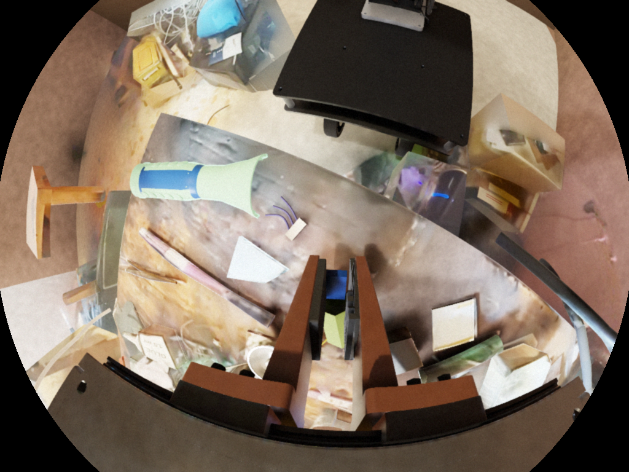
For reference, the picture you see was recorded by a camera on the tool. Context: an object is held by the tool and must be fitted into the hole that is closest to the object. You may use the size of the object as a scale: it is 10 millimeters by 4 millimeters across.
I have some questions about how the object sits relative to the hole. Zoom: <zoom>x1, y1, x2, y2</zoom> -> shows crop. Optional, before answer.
<zoom>290, 230, 390, 330</zoom>
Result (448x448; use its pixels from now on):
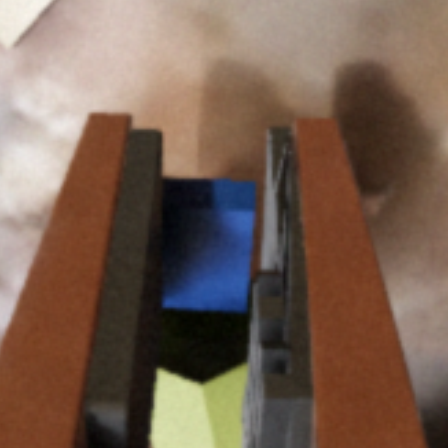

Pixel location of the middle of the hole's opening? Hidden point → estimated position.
(205, 322)

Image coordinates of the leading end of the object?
(203, 295)

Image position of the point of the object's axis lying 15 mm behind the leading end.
(205, 212)

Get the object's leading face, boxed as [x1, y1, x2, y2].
[157, 278, 247, 312]

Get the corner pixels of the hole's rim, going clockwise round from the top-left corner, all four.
(161, 311), (252, 304), (252, 332), (158, 339)

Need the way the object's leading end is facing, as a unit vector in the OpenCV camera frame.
[0.06, 0.77, 0.64]

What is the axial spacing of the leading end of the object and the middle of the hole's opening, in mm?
2 mm

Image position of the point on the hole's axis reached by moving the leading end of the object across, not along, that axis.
(202, 306)

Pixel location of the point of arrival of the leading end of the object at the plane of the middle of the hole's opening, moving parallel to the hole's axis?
(206, 310)

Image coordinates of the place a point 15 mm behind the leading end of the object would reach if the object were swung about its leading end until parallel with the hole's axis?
(182, 192)

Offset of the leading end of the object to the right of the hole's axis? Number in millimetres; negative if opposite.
0

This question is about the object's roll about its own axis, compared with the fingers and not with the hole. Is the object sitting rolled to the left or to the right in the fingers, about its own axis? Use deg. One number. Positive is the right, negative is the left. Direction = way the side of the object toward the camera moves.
-2

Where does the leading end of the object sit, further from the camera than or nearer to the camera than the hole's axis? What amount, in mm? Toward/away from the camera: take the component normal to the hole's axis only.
Further, 2 mm

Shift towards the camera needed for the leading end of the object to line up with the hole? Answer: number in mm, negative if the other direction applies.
2

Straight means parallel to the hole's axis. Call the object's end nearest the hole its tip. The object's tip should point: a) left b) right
b

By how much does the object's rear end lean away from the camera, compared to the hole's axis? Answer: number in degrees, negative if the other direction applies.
-13

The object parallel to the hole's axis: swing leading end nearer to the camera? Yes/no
Yes

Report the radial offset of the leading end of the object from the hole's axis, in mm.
2 mm
